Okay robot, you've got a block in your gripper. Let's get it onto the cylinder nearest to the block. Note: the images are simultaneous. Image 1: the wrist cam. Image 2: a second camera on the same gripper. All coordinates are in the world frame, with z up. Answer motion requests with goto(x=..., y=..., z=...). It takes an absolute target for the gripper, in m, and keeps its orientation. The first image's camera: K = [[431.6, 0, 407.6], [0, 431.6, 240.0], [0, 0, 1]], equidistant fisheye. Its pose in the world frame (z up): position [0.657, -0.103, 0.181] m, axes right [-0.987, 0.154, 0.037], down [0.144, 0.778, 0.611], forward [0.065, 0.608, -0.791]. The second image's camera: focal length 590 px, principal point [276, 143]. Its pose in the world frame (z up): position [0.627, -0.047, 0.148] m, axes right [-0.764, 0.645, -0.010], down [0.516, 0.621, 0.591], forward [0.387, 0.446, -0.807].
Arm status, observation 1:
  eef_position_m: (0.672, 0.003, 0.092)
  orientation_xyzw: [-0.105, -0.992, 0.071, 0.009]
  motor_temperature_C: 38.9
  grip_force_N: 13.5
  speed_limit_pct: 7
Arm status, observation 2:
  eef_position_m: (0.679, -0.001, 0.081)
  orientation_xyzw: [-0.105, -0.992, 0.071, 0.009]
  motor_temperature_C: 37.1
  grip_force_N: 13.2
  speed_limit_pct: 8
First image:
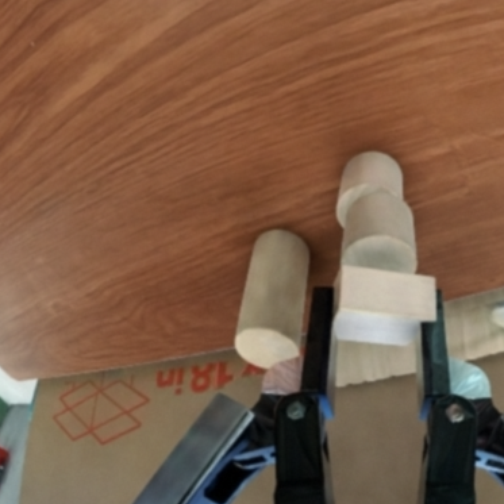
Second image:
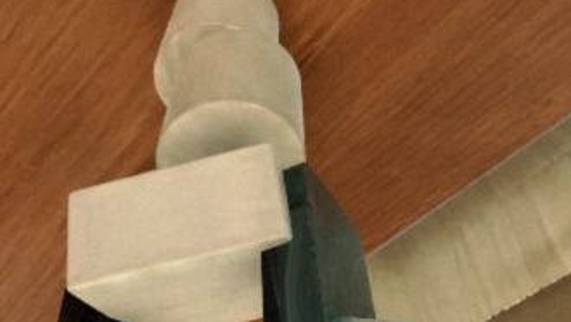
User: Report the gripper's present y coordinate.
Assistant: -0.001
